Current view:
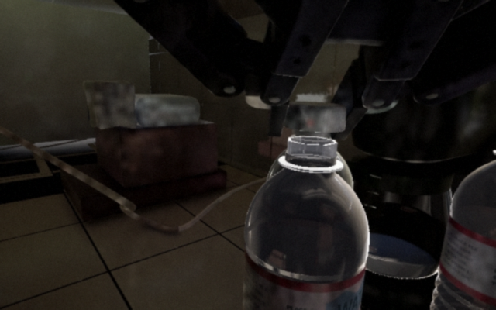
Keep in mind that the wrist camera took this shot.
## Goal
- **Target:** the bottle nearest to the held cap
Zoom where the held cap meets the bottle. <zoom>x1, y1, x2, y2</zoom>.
<zoom>240, 70, 350, 180</zoom>
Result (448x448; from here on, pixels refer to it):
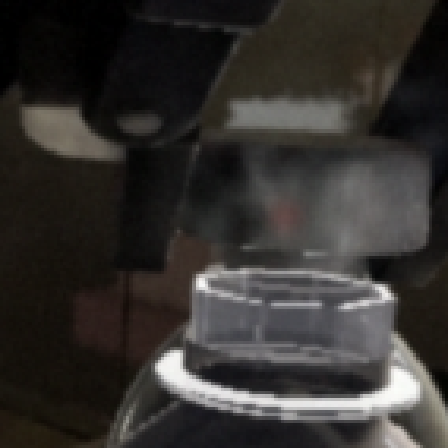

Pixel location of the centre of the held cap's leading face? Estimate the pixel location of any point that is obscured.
x=295, y=234

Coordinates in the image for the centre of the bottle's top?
x=291, y=286

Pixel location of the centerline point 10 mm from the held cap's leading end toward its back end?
x=303, y=149

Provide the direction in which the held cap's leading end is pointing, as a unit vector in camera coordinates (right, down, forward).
[-0.04, 0.97, 0.25]

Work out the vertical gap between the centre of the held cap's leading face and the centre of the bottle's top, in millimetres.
6.4 mm

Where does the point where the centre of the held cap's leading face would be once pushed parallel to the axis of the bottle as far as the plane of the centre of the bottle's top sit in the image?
x=290, y=286

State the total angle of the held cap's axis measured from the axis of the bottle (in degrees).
1°
